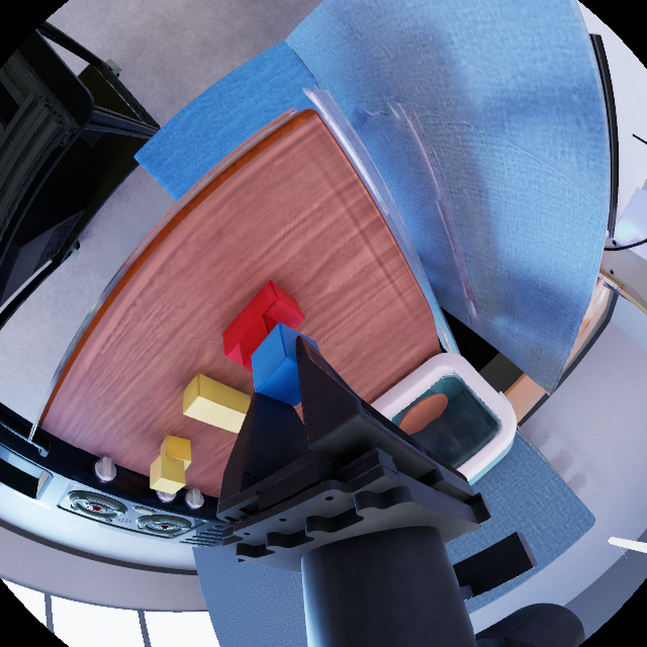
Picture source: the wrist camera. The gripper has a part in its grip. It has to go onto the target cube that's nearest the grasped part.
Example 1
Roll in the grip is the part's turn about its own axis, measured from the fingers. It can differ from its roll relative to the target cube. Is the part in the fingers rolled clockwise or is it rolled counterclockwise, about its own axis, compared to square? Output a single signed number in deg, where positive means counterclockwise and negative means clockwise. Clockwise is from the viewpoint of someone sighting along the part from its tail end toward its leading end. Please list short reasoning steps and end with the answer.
Across its leading end, its midline runs from (269,364) to (298,331)
Square in the fingers, that would run from (267,363) to (300,332)
So it's rolled about 6° counterclockwise
Final answer: 6
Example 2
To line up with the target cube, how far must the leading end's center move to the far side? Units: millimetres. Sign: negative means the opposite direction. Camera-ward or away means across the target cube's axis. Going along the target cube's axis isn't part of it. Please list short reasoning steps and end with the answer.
Leading end at (283,348), target cube at (274,362)
Gap along the axis ≈ 6.6 mm
Pushed straight on, it lands at (281,341)
Its miss has a component of 17.4 px to the near side
Scale that way ≈ 1.2 px/mm
Offset = 17.4 / 1.2 = 14.5 mm
Final answer: 14.5
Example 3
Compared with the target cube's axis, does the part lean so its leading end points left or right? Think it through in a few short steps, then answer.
Leading end at (283,348)
20 mm back along its center line: (288,372)
If it were straight, that would be at (292,370)
The difference has a component of 3.4 px left
At about 1.83 px/mm, that's 3.4 / 1.83 = 1.9 mm
Its tail end leans asin(1.9 / 20) = 5° that way, so its leading end points right
Final answer: Right
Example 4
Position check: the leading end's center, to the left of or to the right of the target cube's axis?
Right
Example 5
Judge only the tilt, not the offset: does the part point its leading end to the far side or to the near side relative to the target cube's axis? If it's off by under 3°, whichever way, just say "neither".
neither
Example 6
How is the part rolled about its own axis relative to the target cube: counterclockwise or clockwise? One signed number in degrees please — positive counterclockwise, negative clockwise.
6
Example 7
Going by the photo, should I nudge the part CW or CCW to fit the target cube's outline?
Nudge it 6° CW.
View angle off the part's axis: 42°
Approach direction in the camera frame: [-0.34, -0.54, 0.77]
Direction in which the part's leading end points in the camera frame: [-0.25, -0.58, 0.77]
